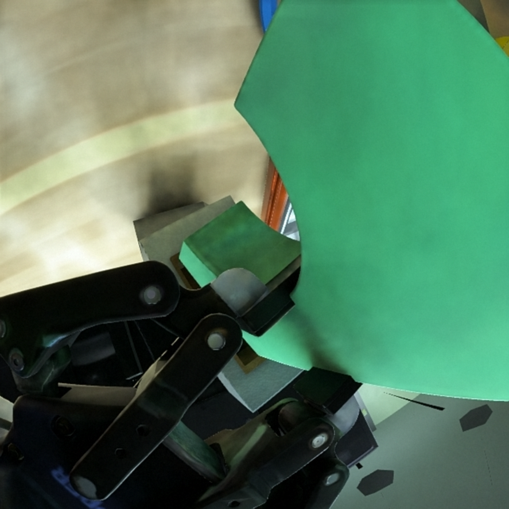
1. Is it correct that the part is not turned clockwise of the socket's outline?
Yes
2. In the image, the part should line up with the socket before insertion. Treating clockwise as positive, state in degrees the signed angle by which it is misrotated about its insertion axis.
-6.5°
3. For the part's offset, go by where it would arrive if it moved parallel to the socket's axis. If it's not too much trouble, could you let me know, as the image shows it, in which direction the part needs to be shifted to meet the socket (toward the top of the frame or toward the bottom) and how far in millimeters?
Toward the bottom of the frame, 4.9 mm
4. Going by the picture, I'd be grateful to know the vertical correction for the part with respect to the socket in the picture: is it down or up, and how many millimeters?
Down, 4.9 mm
